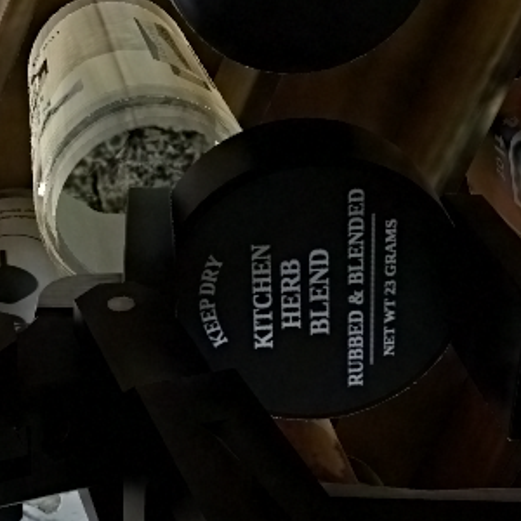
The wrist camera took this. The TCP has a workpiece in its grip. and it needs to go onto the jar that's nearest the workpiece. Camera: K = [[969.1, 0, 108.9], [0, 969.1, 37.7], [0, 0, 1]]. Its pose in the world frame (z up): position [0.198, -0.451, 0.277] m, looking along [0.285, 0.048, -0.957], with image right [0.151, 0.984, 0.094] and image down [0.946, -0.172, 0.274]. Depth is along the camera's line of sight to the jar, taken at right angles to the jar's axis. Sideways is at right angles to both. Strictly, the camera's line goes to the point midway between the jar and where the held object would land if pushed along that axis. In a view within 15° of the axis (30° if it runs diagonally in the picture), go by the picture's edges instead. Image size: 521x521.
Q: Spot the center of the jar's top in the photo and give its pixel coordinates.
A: (156, 221)
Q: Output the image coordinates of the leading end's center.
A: (298, 249)
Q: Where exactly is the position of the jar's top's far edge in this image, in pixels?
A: (198, 311)
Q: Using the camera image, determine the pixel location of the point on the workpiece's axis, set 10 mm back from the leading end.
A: (308, 281)
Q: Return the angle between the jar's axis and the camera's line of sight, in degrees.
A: 27.8 deg
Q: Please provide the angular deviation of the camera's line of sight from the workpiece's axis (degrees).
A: 32.1 deg
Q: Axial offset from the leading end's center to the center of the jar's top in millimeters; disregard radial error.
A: 24 mm
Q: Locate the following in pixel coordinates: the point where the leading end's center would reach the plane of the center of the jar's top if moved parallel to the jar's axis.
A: (263, 189)
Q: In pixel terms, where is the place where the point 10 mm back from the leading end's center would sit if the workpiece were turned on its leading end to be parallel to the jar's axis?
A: (316, 278)
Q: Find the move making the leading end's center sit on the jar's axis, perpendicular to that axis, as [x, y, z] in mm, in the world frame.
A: [2.7, -21.7, 0.0]
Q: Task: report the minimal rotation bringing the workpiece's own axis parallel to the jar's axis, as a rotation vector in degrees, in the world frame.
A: [-7, -2, 0]
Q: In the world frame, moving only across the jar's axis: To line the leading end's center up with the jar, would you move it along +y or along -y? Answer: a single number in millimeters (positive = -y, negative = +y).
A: 22
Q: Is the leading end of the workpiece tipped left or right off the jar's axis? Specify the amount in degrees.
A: right, 7.1 deg
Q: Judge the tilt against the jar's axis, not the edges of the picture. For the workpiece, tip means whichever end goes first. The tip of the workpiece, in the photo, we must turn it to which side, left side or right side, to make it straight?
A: left
